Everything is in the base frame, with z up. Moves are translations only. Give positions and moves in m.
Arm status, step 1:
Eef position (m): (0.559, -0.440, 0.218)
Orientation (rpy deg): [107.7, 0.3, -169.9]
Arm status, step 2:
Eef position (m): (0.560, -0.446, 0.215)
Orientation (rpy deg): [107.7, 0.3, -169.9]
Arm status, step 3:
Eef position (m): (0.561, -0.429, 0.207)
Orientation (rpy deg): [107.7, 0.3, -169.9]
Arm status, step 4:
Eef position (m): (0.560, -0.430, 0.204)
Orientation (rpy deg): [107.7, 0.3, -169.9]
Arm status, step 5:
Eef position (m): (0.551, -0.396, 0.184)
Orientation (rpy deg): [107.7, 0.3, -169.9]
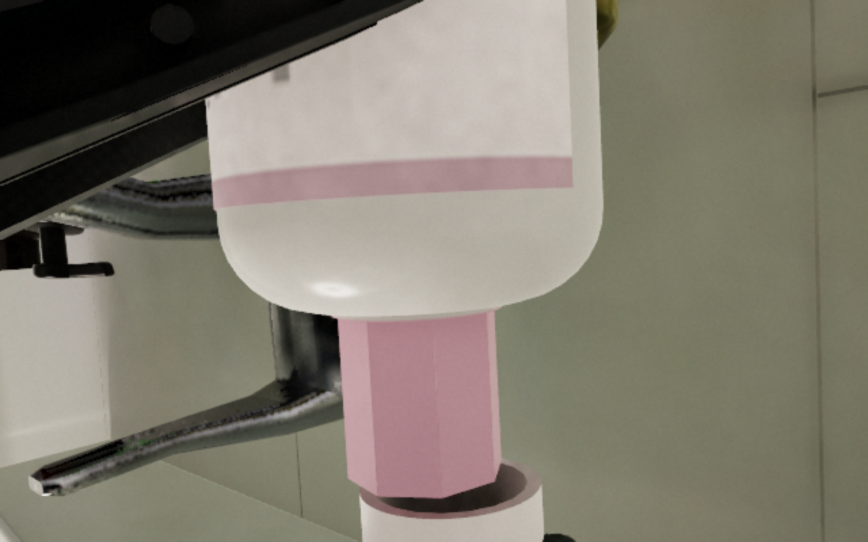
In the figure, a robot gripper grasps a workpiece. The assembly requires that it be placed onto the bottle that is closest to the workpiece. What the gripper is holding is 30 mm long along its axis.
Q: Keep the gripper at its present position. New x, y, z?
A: (0.551, -0.396, 0.184)
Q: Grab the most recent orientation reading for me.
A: [107.7, 0.3, -169.9]
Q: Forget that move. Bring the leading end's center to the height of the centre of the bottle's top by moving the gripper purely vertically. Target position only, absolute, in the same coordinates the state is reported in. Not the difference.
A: (0.551, -0.396, 0.179)
